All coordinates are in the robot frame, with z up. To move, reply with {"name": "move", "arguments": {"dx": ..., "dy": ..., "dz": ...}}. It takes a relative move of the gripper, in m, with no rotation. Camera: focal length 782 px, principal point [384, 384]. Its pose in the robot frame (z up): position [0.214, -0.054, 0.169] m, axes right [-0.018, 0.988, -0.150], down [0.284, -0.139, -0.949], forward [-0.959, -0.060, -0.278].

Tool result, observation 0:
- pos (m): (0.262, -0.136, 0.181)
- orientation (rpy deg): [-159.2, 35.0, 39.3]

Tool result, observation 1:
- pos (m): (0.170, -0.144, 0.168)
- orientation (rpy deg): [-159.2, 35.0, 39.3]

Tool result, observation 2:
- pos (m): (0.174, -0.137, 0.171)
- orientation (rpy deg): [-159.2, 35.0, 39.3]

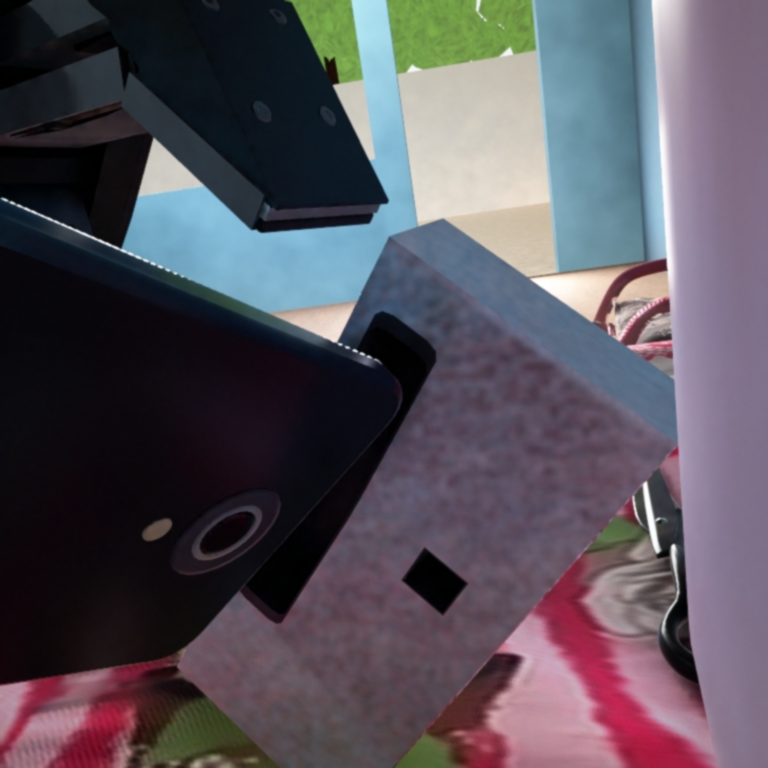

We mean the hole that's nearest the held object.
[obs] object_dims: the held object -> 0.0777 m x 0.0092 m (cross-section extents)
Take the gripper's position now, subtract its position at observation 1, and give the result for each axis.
(0.004, 0.007, 0.003)

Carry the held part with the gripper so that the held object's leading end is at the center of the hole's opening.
{"name": "move", "arguments": {"dx": -0.013, "dy": 0.007, "dz": 0.000}}
